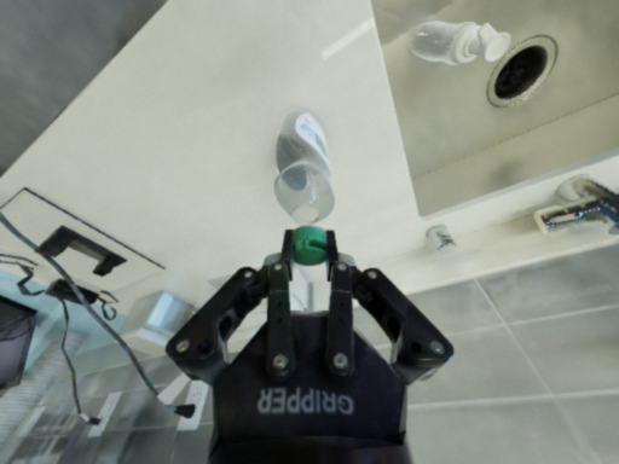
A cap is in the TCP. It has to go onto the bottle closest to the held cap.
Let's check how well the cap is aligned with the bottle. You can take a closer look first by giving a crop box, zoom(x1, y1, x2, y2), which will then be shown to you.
zoom(250, 150, 380, 280)
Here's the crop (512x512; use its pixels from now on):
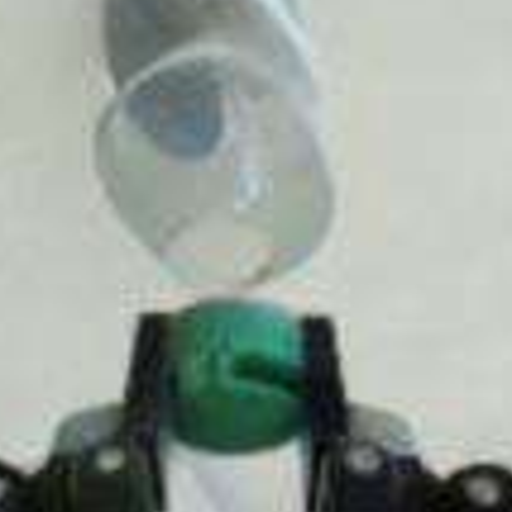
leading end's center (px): [233, 337]
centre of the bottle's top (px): [218, 250]
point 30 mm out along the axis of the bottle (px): [218, 343]
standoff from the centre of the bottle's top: 26 mm
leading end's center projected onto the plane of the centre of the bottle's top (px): [231, 257]
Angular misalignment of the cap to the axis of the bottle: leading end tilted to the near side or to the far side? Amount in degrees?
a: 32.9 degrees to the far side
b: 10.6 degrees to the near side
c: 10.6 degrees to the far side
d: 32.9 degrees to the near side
b
